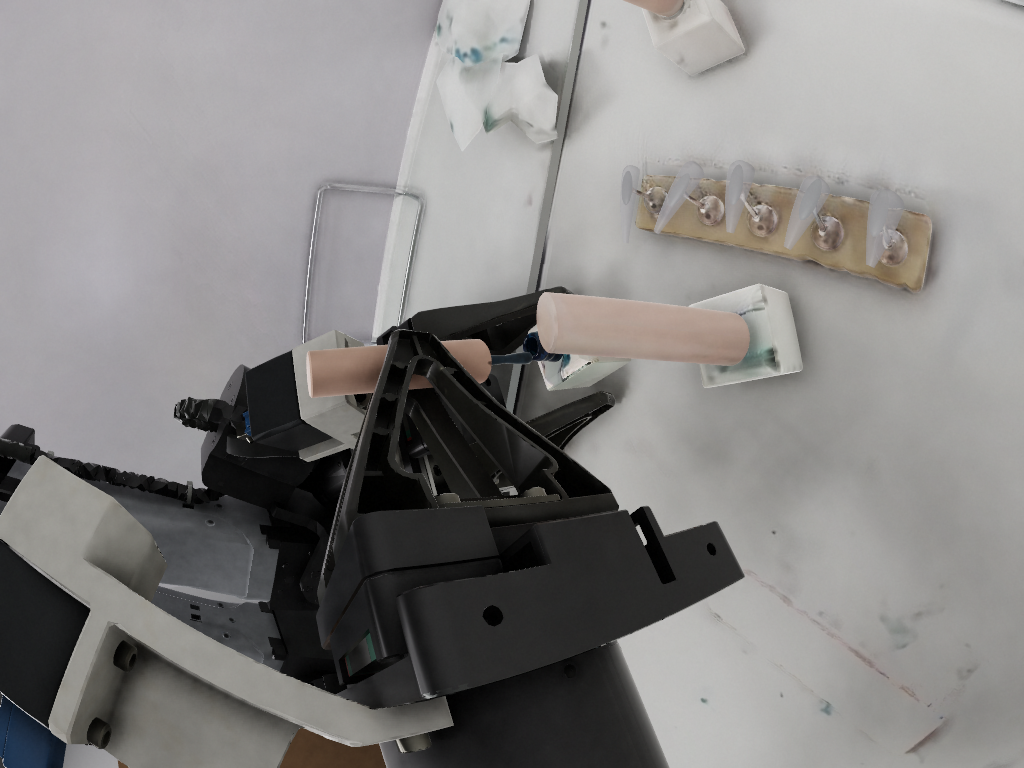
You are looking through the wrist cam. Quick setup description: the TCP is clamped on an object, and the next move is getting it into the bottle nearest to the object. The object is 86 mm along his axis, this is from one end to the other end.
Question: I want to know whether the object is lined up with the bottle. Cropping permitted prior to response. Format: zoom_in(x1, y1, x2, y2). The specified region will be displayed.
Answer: zoom_in(470, 310, 580, 420)
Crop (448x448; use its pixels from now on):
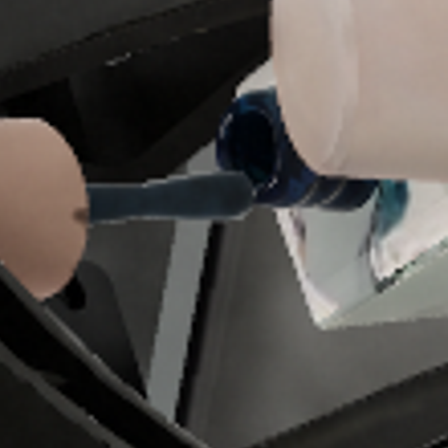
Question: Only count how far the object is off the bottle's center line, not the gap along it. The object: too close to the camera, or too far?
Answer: Too close
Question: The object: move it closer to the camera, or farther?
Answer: Farther
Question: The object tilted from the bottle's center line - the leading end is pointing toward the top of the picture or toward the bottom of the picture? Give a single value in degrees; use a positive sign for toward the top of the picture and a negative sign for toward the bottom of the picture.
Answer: 0.9
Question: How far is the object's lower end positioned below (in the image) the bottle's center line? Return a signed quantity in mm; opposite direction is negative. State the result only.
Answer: 4
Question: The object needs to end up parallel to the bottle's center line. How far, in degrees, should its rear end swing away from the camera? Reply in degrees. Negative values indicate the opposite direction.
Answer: 3.5
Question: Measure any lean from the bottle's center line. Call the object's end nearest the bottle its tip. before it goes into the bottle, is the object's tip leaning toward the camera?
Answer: no
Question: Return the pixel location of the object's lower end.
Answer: (246, 193)
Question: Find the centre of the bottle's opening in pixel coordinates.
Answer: (247, 148)
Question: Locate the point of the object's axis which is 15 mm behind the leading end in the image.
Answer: (123, 202)
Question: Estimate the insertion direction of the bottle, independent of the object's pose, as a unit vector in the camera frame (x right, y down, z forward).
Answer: [0.80, -0.07, 0.60]
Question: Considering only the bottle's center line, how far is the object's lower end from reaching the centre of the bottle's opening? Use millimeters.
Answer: 5 mm
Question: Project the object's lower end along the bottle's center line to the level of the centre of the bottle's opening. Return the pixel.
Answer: (288, 192)
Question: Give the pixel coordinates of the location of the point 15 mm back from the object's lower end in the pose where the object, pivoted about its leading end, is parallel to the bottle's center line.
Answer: (117, 199)
